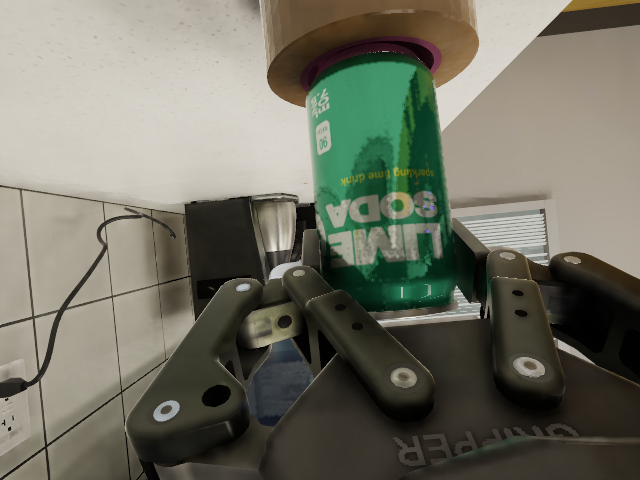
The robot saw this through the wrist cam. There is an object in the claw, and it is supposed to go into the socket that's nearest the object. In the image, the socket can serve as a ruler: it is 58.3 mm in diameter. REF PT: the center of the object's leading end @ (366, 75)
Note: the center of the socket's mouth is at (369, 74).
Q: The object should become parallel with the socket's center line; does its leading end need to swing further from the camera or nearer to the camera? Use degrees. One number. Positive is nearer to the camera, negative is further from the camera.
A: 5.8
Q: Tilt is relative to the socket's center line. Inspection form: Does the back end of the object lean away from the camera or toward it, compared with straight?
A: The back end leans 5.8° toward the camera.
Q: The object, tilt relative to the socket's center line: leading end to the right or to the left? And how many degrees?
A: Left, 0.5°
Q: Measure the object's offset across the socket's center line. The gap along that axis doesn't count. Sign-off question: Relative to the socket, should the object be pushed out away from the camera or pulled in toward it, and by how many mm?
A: Out away from the camera, 6 mm
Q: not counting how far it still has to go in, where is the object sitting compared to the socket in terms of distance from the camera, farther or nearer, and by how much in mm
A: nearer, 6 mm
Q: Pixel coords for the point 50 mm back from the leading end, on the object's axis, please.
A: (377, 182)
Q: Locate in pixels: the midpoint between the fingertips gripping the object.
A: (378, 238)
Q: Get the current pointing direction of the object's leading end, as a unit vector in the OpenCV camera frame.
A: [-0.09, -0.99, 0.10]
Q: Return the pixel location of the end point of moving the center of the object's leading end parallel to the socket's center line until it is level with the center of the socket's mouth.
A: (365, 70)
